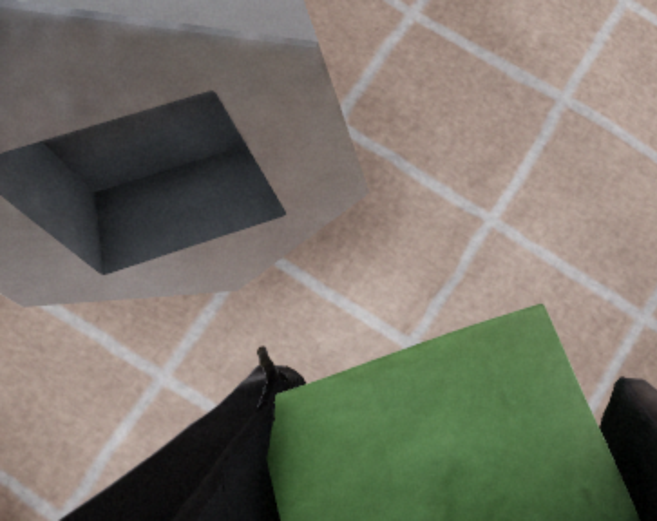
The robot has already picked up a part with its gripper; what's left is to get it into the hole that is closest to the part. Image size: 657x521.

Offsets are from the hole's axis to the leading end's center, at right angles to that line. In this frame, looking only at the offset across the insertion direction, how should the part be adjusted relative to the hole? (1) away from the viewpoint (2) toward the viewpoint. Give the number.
1
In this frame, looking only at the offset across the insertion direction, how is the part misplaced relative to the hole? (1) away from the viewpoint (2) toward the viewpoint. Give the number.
2
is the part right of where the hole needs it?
yes
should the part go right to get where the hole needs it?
no
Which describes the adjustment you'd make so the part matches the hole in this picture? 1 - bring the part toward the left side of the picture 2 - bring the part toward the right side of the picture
1
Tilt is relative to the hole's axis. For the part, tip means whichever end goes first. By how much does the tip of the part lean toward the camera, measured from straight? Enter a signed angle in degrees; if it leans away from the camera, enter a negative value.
3°
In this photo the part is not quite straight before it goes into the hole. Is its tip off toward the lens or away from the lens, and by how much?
Toward the lens, 3°
